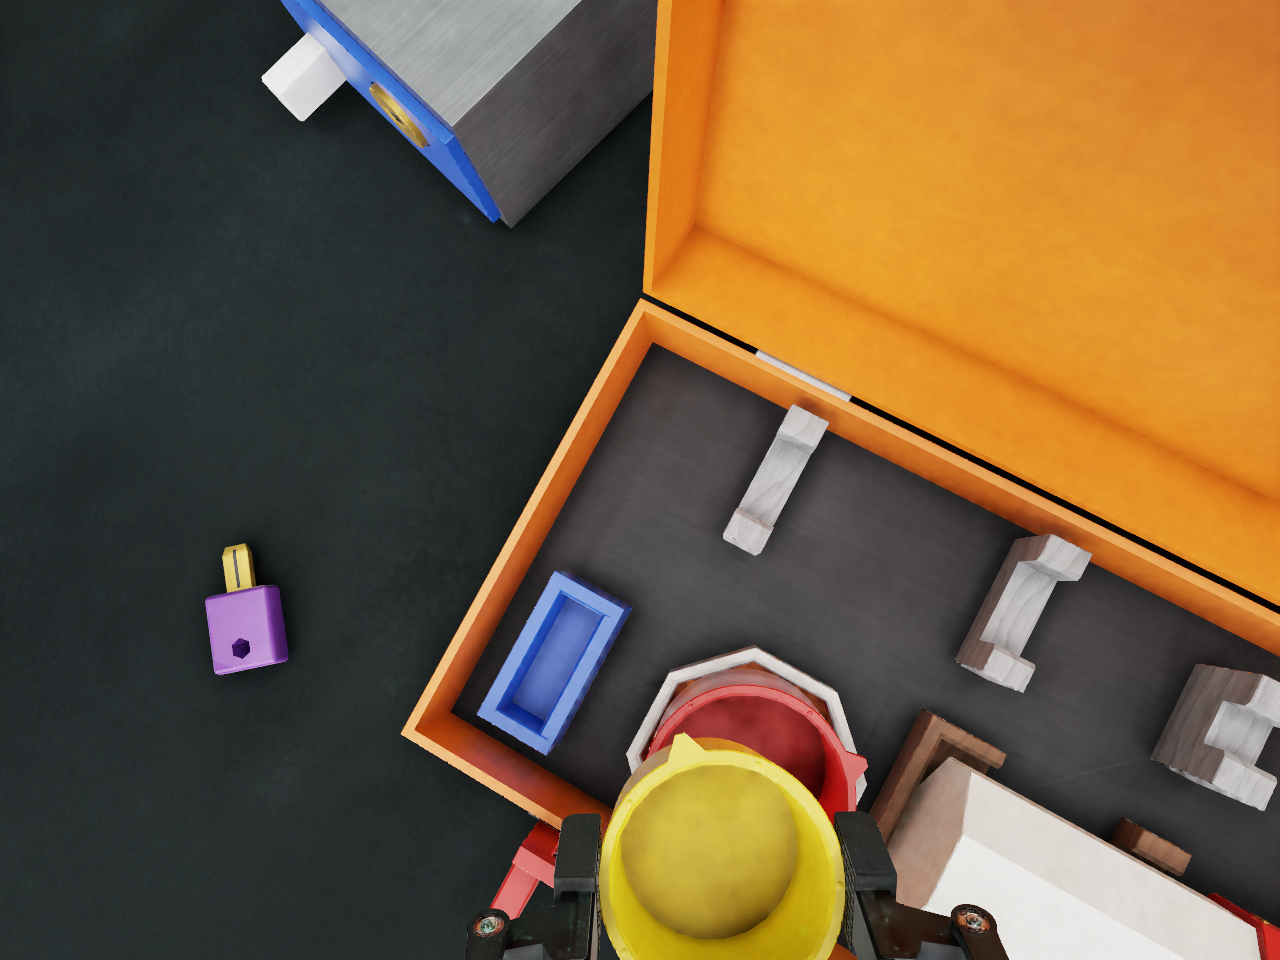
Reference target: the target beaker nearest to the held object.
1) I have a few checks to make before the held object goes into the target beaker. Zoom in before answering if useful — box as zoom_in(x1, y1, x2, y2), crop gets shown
zoom_in(420, 450, 930, 960)
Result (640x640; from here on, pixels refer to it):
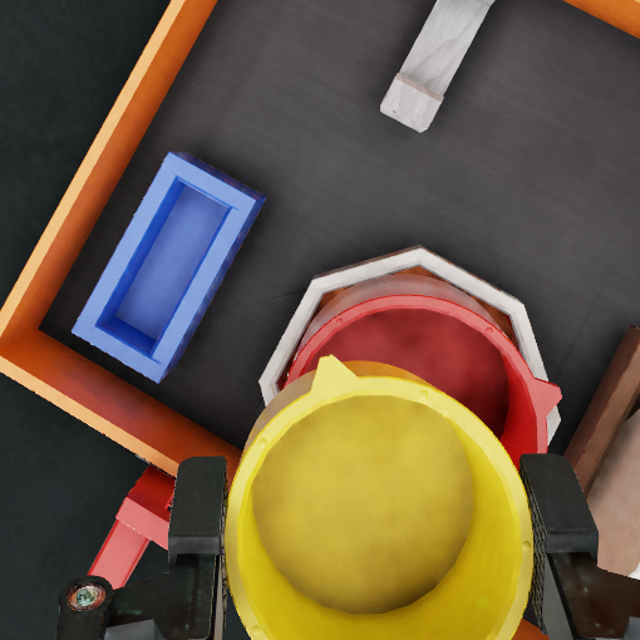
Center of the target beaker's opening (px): [410, 432]
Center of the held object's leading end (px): [361, 489]
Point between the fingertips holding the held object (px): [374, 517]
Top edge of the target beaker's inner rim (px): [408, 306]
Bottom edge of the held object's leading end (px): [363, 626]
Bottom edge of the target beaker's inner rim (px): [412, 561]
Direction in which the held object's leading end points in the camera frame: [0.02, 0.25, 0.97]
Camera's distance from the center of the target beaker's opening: 23.2 cm
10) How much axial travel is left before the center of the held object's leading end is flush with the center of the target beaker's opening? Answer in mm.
Unclear when looking along the axis: roughly 6 to 30 mm. A look from the side would settle it.
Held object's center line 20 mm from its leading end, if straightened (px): [360, 525]
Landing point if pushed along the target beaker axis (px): [362, 467]
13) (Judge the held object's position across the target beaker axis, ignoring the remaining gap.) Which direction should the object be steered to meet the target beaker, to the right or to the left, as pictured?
It should be steered to the right.
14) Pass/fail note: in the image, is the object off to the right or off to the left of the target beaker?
Off to the left
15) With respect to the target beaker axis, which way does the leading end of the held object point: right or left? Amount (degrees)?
4° left
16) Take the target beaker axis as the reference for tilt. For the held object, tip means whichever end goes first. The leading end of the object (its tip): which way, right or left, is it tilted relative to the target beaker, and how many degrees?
Left, 4°
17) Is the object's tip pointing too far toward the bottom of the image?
Yes
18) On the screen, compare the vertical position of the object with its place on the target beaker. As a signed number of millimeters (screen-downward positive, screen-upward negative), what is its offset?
+7.4 mm
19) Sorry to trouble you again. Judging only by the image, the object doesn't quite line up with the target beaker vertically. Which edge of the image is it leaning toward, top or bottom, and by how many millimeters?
Bottom, 7.4 mm
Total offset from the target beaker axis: 12.6 mm
